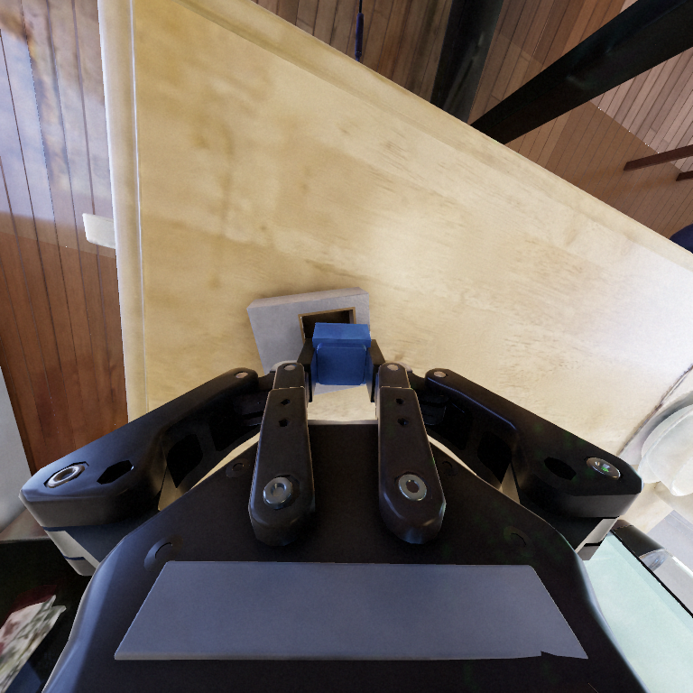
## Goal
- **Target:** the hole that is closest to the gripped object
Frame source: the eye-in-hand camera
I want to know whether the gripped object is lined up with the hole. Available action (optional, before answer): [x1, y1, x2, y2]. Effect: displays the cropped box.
[280, 280, 400, 400]
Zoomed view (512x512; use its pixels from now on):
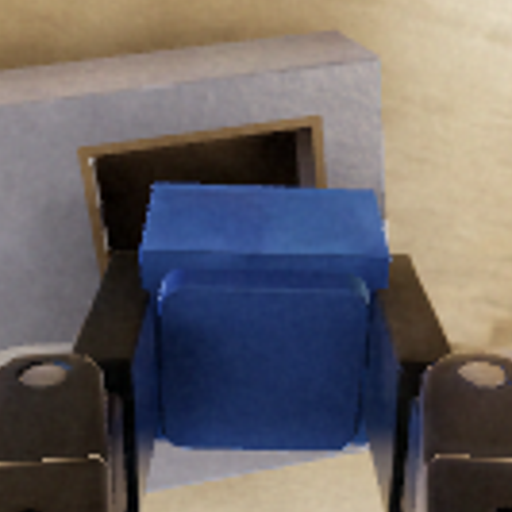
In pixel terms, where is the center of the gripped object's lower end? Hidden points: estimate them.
[261, 280]
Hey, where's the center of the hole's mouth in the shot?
[215, 245]
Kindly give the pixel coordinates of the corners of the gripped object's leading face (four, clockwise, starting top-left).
[153, 182], [375, 189], [356, 366], [158, 361]
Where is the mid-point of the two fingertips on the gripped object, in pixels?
[260, 313]
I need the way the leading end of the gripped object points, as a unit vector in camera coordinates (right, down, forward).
[-0.02, -0.53, 0.85]
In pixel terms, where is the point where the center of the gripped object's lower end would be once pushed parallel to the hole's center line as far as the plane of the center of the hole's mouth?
[254, 263]
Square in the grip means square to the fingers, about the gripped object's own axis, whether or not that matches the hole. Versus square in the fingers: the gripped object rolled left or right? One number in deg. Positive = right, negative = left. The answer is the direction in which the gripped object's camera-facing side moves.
1.7
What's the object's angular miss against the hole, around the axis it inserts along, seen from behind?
6.8 degrees clockwise
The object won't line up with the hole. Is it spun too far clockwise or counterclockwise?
It's spun 6.8° too far clockwise.
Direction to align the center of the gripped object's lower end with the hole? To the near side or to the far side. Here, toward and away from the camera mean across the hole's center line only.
near side
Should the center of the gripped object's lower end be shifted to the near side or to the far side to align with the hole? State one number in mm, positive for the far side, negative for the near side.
-5
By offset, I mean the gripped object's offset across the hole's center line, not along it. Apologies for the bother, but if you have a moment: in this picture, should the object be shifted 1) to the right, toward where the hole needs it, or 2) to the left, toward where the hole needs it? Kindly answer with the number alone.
2
